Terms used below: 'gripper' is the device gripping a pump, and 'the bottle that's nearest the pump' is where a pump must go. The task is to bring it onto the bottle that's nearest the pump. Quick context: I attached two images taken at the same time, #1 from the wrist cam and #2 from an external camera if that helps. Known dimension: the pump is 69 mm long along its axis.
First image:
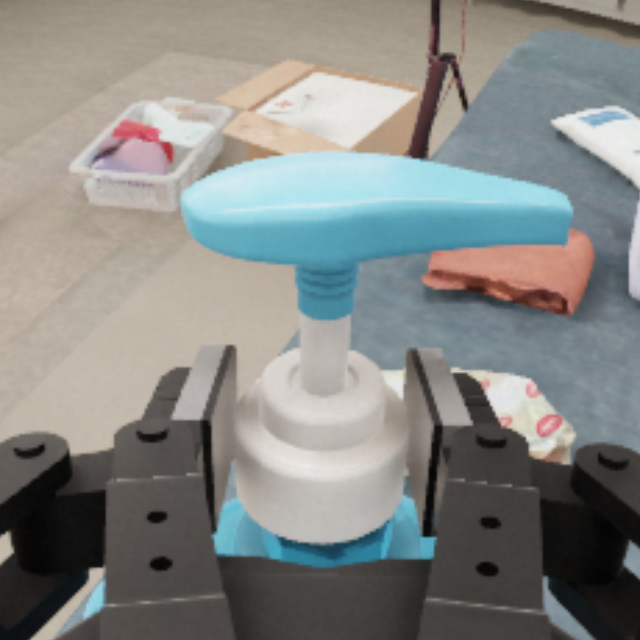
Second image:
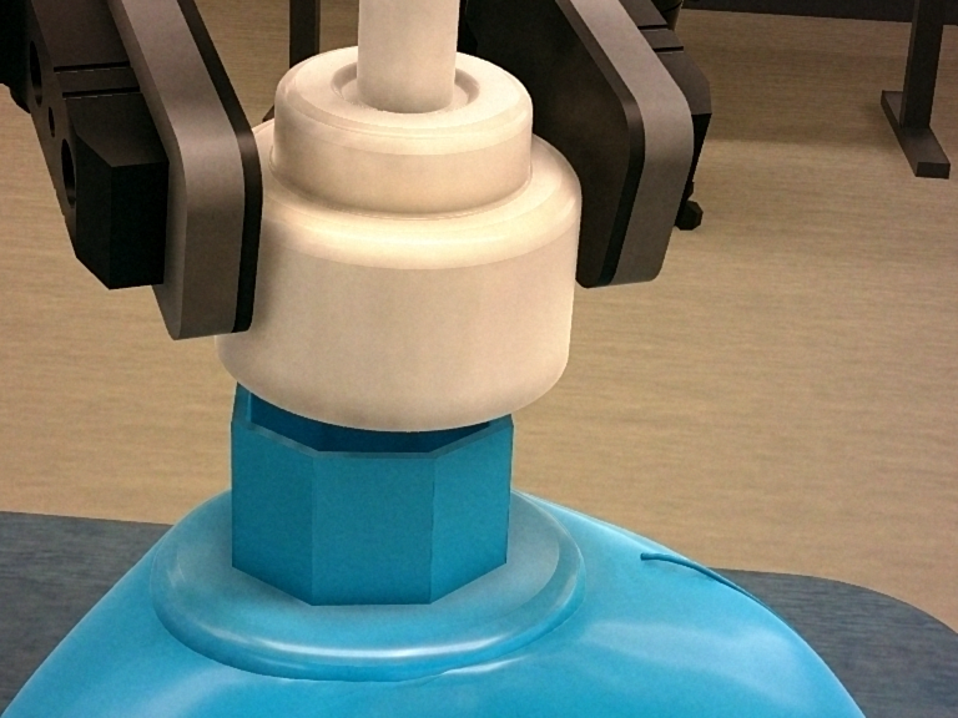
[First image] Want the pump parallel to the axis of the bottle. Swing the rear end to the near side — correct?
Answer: Yes
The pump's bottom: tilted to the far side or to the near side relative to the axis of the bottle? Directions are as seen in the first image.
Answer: Near side
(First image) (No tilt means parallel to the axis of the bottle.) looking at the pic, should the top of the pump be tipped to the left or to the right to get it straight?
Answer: left
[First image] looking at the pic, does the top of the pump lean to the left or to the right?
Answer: right
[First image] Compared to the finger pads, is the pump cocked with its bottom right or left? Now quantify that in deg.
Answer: 0 deg
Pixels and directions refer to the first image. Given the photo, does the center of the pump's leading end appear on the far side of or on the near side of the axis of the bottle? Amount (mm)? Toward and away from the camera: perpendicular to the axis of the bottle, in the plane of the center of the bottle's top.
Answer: 0.6 mm to the far side
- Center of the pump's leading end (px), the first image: (319,480)
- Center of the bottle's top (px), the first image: (328,501)
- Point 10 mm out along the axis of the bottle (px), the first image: (328,473)
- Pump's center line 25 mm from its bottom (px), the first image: (323,386)
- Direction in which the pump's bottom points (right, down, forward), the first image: [-0.01, 0.79, 0.61]
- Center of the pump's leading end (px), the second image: (392,337)
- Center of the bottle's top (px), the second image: (372,400)
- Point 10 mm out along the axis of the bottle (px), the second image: (374,308)
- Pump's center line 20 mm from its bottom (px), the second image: (401,154)
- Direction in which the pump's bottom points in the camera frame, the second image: [-0.07, 0.86, 0.50]
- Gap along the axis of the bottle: 6.9 mm
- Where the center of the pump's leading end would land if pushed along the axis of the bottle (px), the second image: (390,400)
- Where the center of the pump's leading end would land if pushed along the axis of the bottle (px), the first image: (320,499)
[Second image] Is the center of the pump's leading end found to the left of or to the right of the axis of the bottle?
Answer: Right
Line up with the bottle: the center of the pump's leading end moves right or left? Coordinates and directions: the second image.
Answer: Left
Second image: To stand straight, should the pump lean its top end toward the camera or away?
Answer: away
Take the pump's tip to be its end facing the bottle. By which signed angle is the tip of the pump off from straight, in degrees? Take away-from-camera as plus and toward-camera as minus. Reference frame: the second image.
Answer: +8°
